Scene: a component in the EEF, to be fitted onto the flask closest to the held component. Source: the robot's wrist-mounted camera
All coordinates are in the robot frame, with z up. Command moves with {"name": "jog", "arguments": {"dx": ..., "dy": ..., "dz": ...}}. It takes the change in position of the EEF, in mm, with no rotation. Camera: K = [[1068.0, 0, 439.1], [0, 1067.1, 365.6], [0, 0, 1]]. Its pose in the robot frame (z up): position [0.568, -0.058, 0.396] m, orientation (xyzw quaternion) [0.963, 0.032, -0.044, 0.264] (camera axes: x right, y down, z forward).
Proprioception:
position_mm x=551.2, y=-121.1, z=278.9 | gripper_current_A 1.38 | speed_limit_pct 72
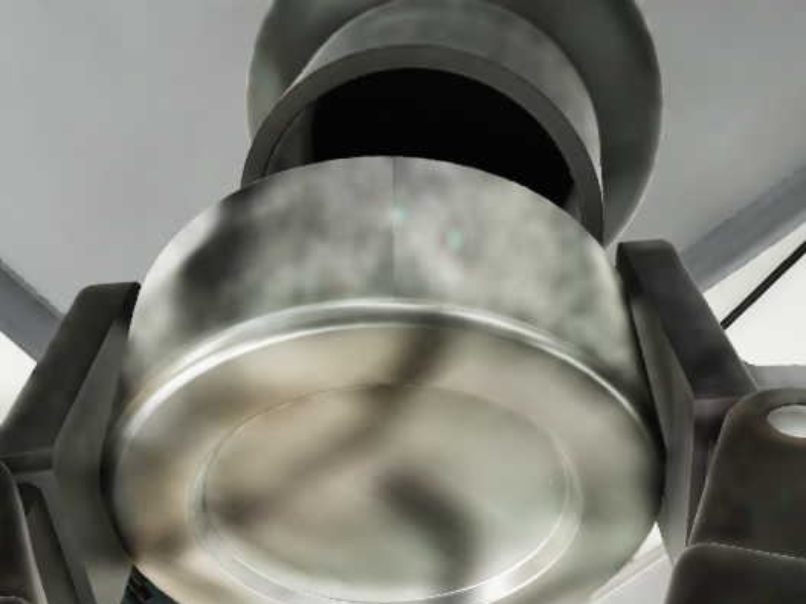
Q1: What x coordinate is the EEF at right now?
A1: 551.2 mm
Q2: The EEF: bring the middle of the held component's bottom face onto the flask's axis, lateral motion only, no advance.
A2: {"name": "jog", "arguments": {"dx": 0.6, "dy": 5.3, "dz": 0.0}}
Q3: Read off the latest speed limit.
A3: 72%
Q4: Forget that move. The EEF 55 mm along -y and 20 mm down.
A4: {"name": "jog", "arguments": {"dx": 0.0, "dy": -55.0, "dz": -20.0}}
